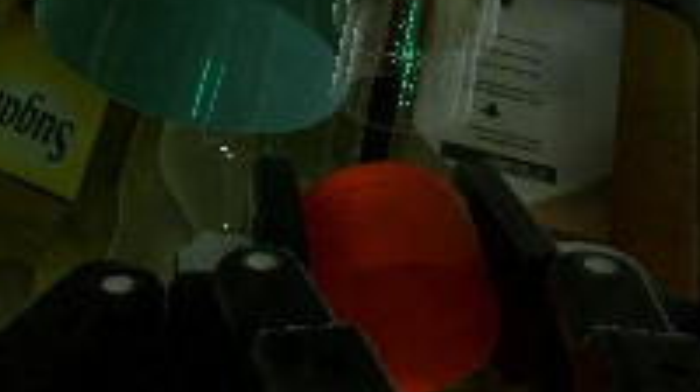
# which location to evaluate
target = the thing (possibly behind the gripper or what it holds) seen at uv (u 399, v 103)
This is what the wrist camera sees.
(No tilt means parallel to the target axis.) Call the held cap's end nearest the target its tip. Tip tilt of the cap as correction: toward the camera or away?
As correction, the tip should be tilted 28.4° toward the camera.
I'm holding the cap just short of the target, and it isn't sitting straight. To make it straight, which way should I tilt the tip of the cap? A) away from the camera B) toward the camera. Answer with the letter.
B
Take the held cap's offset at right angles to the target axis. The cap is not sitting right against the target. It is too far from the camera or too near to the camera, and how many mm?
Too near to the camera, by 2.9 mm.
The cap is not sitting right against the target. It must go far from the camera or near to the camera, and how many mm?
Far from the camera, by 2.9 mm.
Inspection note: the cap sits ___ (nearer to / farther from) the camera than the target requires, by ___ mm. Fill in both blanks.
Nearer to, 2.9 mm
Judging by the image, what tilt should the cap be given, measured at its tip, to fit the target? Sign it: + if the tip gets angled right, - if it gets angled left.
15.0°
